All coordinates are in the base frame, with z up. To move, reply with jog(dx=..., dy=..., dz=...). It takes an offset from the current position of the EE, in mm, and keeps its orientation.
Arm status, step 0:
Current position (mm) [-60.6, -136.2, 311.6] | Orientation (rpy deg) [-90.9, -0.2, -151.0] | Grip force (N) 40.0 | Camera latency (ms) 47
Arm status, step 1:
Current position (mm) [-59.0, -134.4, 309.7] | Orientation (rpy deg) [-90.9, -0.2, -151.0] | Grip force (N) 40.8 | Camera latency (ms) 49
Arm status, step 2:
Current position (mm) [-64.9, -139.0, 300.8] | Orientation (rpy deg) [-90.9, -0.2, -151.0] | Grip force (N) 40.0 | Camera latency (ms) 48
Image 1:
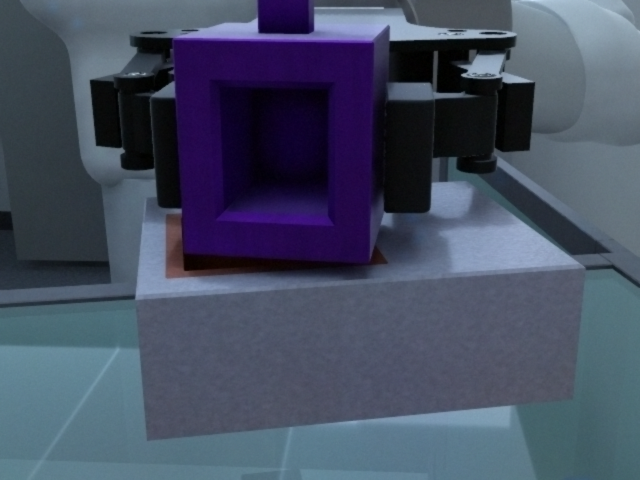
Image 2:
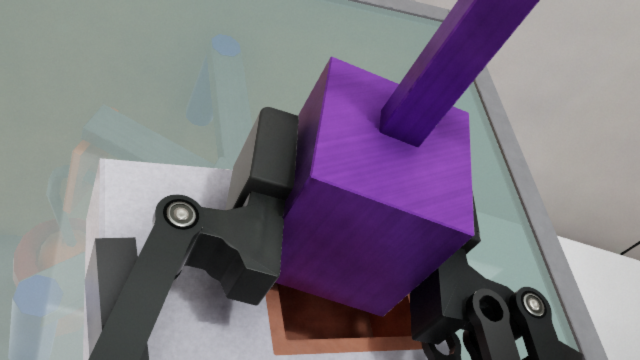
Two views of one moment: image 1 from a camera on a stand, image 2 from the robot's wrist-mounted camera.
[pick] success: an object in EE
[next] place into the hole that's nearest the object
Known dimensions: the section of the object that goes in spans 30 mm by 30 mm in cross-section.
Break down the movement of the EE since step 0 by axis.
[-4.3, -2.8, -10.8]
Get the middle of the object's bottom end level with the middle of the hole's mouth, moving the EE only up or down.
jog(dx=0.0, dy=0.0, dz=-3.1)
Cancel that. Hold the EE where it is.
jog(dx=0.0, dy=0.0, dz=0.0)
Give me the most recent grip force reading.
40.0 N
